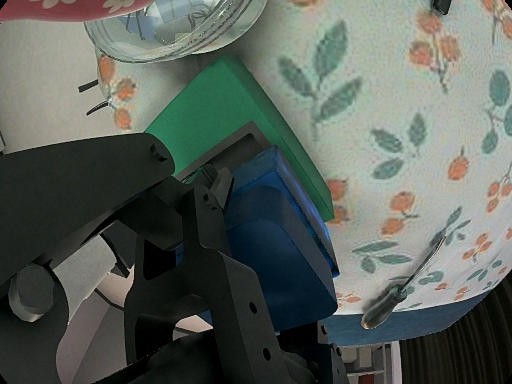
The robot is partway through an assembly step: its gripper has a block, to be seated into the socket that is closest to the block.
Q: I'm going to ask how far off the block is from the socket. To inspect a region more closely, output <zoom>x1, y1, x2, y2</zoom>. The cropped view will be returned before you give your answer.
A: <zoom>120, 40, 420, 340</zoom>
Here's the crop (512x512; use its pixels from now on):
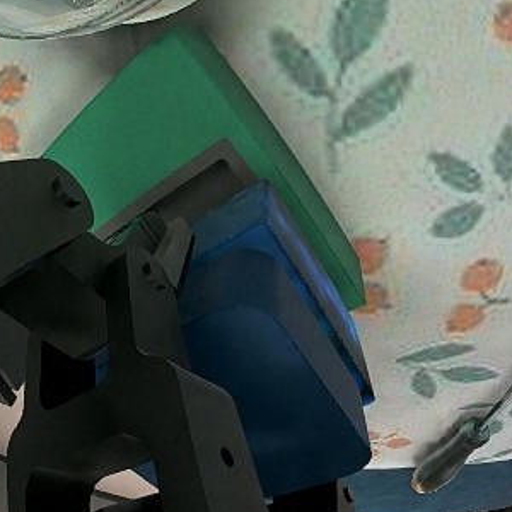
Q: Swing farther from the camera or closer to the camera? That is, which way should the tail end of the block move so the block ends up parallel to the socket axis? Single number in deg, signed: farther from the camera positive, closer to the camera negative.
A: +11
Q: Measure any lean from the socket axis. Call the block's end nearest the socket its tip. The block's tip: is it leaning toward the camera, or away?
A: away
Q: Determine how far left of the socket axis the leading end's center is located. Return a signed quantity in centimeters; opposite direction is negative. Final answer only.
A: -1.36
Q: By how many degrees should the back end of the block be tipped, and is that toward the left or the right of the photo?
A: 2°, toward the left.
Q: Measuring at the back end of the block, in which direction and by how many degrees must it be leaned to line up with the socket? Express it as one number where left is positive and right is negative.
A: +2°
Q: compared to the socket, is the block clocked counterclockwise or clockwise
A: clockwise
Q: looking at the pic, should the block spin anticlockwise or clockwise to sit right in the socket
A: anticlockwise
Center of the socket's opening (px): (207, 267)
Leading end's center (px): (237, 298)
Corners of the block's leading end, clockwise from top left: (117, 270), (266, 176), (355, 323), (215, 384)
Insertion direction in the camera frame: [0.18, -0.58, 0.79]
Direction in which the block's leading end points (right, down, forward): [0.10, -0.44, 0.89]
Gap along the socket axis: 1.36 cm
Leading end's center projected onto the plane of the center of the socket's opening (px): (243, 274)
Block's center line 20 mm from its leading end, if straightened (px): (226, 340)
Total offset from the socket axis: 1.38 cm
